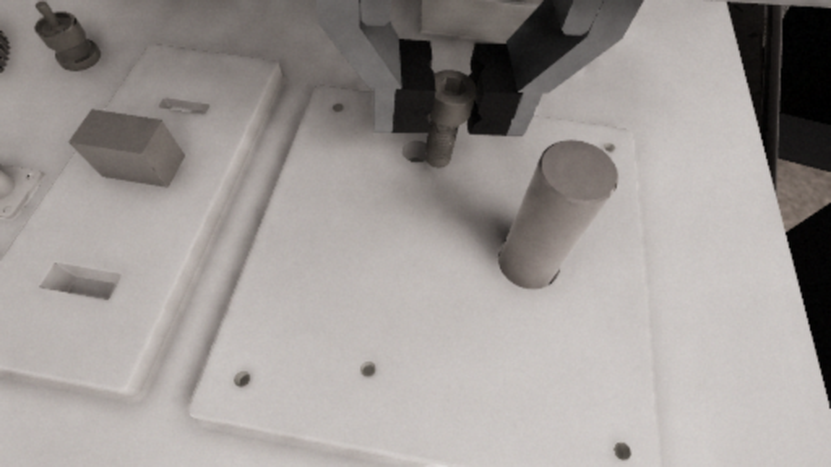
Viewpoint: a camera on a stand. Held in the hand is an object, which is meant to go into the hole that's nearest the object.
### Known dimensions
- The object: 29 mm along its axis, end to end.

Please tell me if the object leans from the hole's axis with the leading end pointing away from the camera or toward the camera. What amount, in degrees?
toward, 1 degree

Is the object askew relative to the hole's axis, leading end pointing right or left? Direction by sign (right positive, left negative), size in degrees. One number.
-4

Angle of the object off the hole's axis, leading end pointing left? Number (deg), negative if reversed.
+4

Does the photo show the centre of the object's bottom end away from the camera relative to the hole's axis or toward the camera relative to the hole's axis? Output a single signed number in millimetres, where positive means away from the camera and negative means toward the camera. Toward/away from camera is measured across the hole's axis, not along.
-5
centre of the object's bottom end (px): [437, 158]
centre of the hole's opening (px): [416, 151]
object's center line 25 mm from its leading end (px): [450, 96]
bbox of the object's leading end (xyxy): [424, 147, 450, 168]
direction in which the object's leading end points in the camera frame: [-0.09, 0.50, 0.86]
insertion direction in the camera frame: [-0.02, 0.49, 0.87]
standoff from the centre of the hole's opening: 3 mm
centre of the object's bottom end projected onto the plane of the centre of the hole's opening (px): [436, 164]
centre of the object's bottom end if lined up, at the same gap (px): [416, 144]
